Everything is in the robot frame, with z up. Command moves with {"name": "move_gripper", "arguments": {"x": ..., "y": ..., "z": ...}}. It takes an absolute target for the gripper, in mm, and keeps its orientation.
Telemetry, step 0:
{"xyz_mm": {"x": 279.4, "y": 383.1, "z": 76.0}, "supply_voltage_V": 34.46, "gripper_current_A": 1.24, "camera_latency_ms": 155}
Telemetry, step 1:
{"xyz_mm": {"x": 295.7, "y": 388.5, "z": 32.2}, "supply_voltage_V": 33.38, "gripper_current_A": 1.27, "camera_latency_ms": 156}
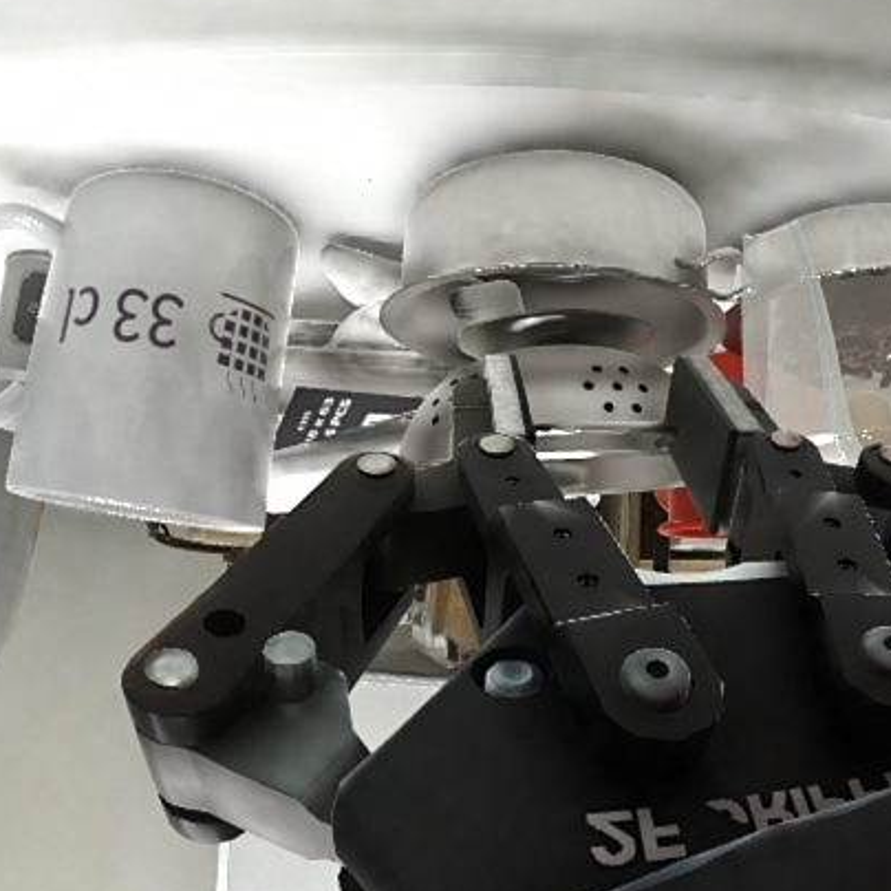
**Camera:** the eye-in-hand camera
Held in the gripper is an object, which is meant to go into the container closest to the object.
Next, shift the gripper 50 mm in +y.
{"name": "move_gripper", "arguments": {"x": 295.7, "y": 438.5, "z": 32.2}}
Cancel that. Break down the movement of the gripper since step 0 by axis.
{"x": 16.3, "y": 5.4, "z": -43.8}
